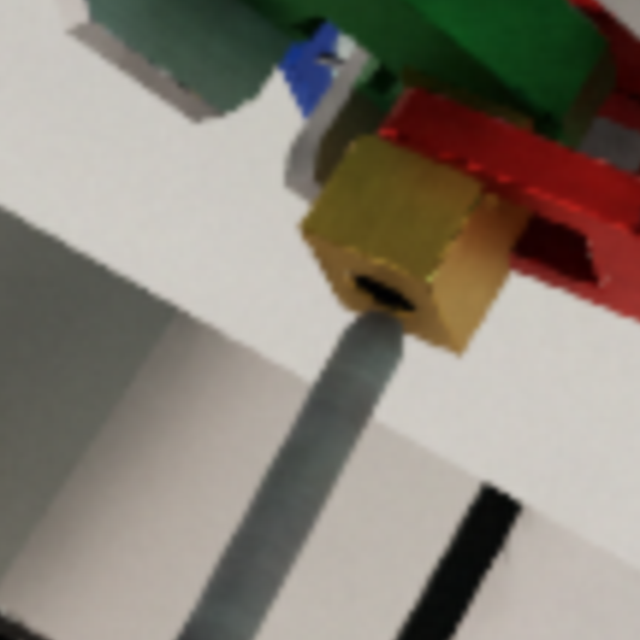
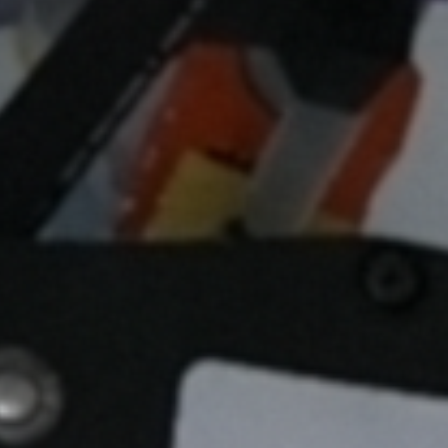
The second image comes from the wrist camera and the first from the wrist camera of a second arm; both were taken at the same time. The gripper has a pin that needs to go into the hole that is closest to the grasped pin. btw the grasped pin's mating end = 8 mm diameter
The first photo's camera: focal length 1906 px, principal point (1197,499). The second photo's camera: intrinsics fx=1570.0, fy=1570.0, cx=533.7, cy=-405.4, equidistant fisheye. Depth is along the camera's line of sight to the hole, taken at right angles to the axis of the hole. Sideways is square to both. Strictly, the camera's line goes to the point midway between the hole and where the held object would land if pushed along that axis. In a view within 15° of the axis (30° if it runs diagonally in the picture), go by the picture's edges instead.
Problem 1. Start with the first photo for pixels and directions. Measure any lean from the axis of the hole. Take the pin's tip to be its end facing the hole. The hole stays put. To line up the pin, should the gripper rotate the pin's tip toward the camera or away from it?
Rotate the tip 2° toward the camera.
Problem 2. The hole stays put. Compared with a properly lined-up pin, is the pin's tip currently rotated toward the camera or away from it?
The tip is rotated 2° away from the camera.
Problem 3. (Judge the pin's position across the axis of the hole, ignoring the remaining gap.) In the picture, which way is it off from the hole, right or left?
right
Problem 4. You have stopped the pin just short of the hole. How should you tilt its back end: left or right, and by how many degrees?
Left, 3°
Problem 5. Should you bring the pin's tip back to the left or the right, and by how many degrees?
The right, 3°
